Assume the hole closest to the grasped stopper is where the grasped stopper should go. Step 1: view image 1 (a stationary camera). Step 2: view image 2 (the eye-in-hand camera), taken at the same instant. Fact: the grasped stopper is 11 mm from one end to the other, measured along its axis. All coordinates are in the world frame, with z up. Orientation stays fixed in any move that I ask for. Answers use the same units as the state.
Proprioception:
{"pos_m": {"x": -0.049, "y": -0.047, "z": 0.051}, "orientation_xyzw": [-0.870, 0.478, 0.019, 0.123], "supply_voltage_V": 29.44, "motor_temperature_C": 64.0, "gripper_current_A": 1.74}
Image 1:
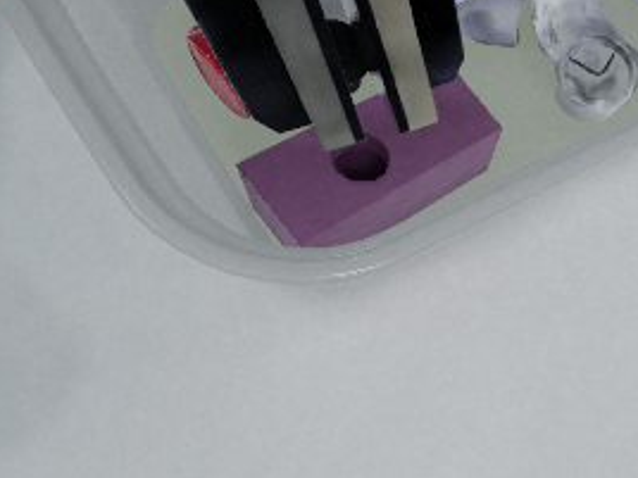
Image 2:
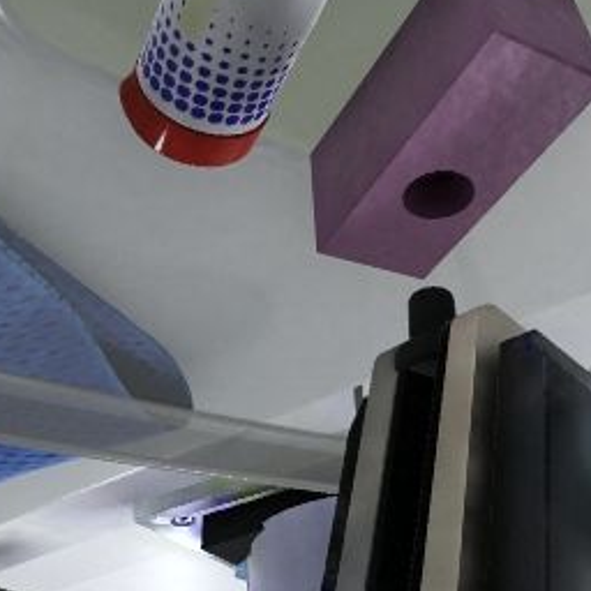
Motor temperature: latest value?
64.0 C
